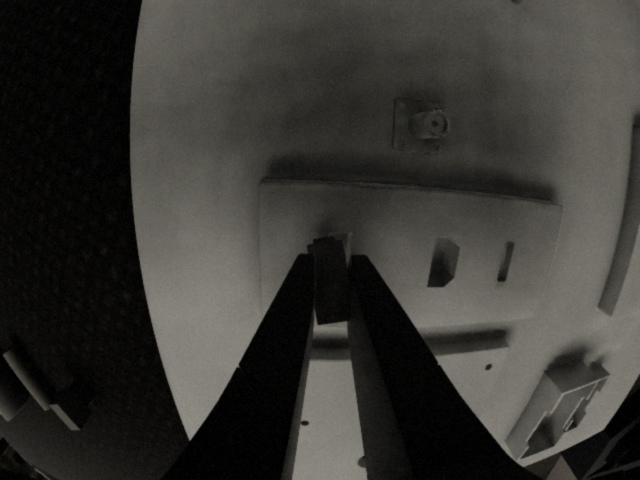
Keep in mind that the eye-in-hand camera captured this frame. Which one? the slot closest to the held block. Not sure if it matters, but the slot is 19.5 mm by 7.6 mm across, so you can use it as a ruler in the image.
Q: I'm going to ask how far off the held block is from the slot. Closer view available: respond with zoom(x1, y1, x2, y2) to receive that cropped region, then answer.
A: zoom(260, 200, 370, 310)
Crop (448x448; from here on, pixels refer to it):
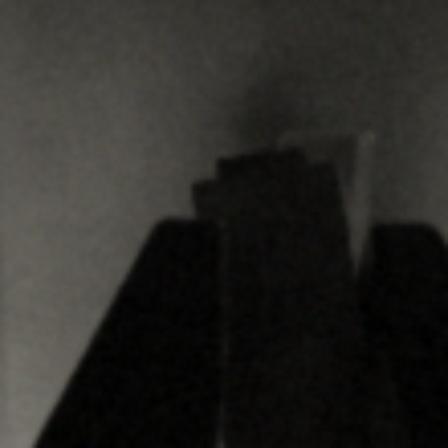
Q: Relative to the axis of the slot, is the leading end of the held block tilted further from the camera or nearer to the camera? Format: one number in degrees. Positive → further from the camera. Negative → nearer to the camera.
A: 1
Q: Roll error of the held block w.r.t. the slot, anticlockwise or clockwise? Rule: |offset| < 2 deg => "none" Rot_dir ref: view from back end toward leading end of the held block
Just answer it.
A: Anticlockwise
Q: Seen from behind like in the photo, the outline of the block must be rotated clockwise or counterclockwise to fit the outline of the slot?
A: clockwise
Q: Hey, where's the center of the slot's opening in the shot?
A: [319, 252]
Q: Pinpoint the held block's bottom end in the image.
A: [275, 267]
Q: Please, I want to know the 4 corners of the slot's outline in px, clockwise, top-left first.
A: [278, 131], [376, 134], [357, 364], [265, 362]
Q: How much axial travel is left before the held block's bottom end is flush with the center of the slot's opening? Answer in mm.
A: 2.8 mm
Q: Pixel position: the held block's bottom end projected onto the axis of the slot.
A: [323, 265]
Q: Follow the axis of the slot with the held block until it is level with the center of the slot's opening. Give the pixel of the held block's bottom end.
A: [273, 254]
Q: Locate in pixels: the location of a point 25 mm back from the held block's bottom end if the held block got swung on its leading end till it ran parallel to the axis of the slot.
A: [298, 428]
